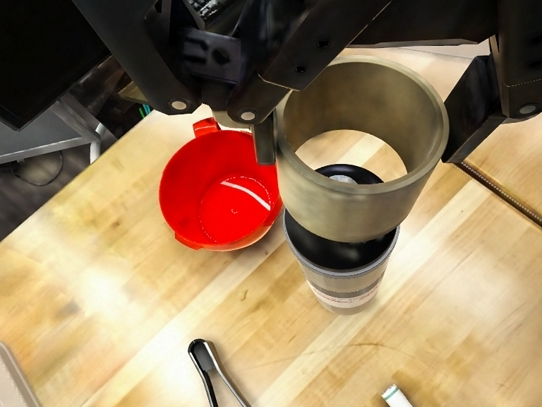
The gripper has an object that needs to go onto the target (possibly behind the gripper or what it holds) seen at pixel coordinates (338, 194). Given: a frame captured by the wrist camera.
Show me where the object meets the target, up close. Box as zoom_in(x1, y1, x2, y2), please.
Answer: zoom_in(240, 30, 470, 260)
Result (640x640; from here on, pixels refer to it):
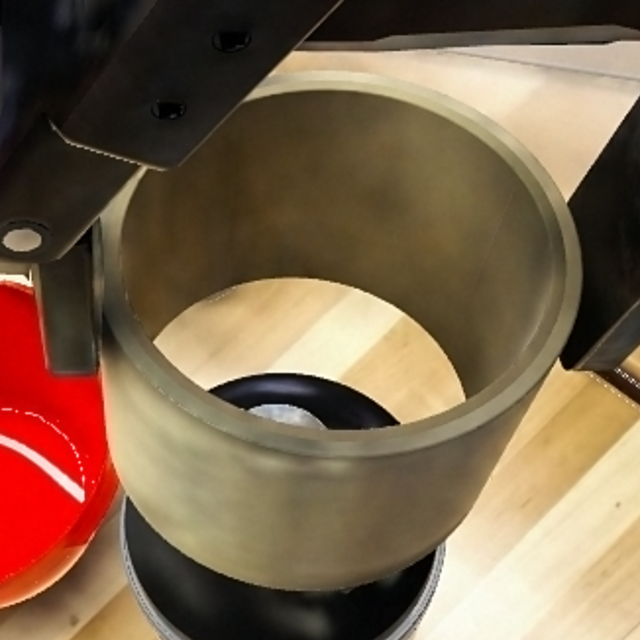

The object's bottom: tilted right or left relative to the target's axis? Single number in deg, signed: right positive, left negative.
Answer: -6

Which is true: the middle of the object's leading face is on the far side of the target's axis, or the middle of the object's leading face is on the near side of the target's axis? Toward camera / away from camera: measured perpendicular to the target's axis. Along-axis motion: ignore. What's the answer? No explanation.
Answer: Near side

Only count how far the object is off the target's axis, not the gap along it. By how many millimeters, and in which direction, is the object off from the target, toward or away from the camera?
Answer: 3 mm toward the camera

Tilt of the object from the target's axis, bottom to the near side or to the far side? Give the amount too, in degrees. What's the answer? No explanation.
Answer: 6° to the near side

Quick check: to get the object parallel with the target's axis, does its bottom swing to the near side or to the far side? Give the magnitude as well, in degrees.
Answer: 6° to the far side
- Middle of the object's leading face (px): [296, 414]
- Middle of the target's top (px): [274, 457]
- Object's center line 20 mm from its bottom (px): [309, 349]
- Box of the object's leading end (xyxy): [106, 261, 492, 591]
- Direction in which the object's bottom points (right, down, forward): [0.07, 0.44, 0.89]
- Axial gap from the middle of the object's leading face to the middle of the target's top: 27 mm
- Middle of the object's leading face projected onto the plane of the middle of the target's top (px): [296, 473]
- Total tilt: 8°
